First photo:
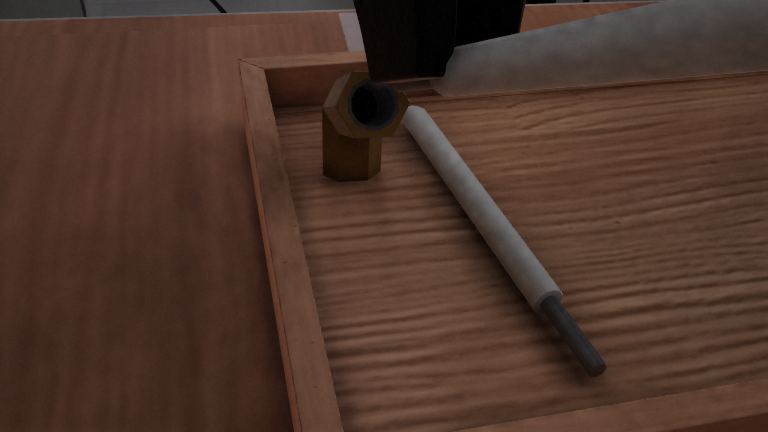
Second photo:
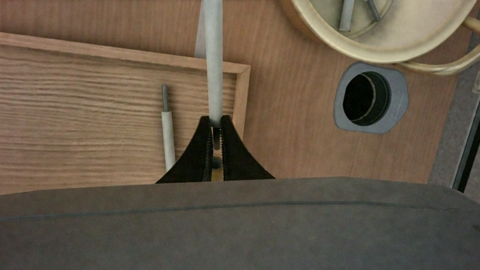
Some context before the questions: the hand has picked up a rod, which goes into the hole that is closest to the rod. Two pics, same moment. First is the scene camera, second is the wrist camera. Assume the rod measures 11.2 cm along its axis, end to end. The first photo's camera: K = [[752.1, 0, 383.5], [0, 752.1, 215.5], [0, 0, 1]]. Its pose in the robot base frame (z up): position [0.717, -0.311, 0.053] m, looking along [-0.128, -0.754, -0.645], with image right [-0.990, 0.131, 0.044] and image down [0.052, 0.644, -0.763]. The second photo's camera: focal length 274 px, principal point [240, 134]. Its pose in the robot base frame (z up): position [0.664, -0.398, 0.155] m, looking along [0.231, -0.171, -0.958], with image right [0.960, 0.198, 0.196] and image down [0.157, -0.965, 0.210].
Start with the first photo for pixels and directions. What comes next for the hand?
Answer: Tilt the rod's rear end 12.4° left, pivoting on its leading end. Move the rod 2.5 mm left and 4.5 mm down in the image. Then guide it straight in.
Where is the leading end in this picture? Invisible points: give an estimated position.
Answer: [400, 80]
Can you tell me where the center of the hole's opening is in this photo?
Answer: [373, 104]
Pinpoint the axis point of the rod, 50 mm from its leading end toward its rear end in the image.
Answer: [538, 59]
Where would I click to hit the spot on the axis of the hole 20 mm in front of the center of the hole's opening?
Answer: [386, 103]
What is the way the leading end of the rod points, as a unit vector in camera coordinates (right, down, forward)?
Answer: [-0.36, -0.11, 0.93]
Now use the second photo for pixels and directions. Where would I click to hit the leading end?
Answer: [216, 148]
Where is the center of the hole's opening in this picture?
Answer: [214, 163]
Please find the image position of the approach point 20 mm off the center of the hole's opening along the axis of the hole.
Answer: [220, 145]
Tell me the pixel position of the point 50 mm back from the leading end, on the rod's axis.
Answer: [215, 85]
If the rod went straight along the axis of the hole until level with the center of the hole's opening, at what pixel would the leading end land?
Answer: [211, 167]
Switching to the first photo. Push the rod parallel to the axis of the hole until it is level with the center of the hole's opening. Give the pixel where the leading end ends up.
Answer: [384, 84]
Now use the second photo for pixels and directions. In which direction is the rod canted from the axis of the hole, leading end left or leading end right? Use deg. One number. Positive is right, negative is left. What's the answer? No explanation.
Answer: 12.1
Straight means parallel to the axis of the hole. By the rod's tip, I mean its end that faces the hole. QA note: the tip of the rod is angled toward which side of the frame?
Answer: Right
